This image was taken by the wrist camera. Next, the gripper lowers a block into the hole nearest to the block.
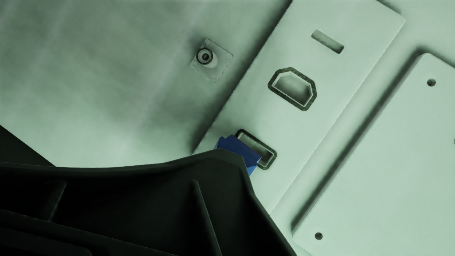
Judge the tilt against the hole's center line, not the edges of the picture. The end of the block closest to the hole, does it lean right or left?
It leans right.
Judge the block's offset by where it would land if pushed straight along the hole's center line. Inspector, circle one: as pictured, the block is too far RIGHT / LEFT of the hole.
Left
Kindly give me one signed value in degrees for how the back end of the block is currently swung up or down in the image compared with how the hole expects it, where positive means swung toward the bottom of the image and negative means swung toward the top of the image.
+15.0°
